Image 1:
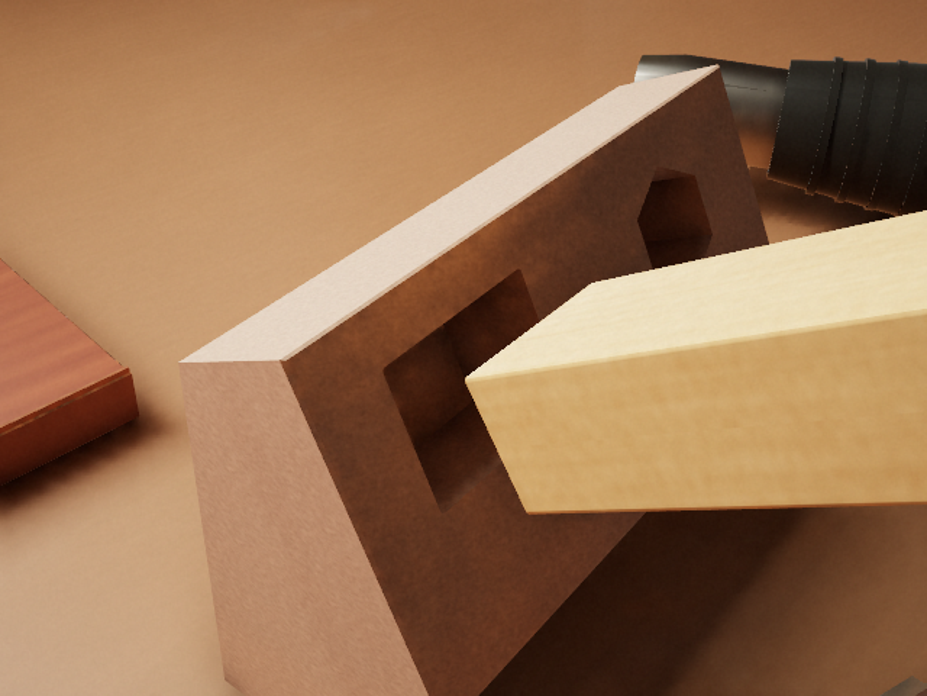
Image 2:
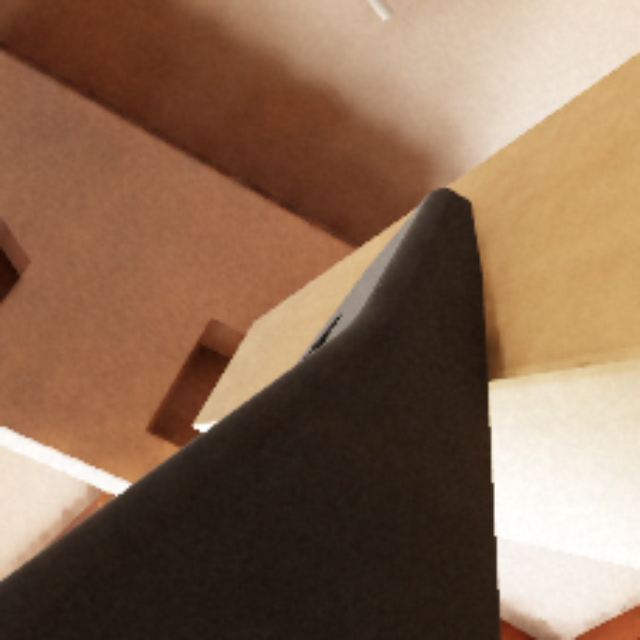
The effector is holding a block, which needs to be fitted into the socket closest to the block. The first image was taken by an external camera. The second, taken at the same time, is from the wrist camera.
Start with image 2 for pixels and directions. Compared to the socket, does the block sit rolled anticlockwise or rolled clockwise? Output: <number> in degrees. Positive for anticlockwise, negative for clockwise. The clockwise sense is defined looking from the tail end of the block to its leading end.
-1
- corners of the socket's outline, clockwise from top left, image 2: (211, 316), (359, 392), (306, 505), (144, 431)
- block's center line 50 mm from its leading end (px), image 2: (358, 402)
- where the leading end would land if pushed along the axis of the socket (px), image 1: (463, 393)
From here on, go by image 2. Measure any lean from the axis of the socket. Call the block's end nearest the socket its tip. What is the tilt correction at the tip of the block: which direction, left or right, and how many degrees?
Left, 2°
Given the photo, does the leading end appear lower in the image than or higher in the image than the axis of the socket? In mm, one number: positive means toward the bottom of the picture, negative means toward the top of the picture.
3.3
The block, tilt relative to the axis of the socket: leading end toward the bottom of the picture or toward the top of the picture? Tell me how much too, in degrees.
up, 7°
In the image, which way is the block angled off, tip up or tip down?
Tip up
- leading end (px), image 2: (299, 411)
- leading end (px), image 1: (560, 394)
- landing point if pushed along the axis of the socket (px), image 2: (274, 425)
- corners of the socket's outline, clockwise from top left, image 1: (381, 369), (519, 267), (568, 401), (442, 515)
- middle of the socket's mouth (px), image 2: (258, 410)
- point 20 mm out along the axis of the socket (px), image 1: (561, 387)
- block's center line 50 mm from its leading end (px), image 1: (803, 363)
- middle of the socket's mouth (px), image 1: (482, 386)
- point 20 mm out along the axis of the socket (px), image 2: (277, 397)
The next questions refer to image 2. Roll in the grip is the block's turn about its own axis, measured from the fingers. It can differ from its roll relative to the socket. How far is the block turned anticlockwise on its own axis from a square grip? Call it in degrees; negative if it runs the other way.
-1
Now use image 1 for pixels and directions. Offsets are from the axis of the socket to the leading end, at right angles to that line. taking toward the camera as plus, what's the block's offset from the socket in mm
+5.4 mm
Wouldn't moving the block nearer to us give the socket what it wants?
No
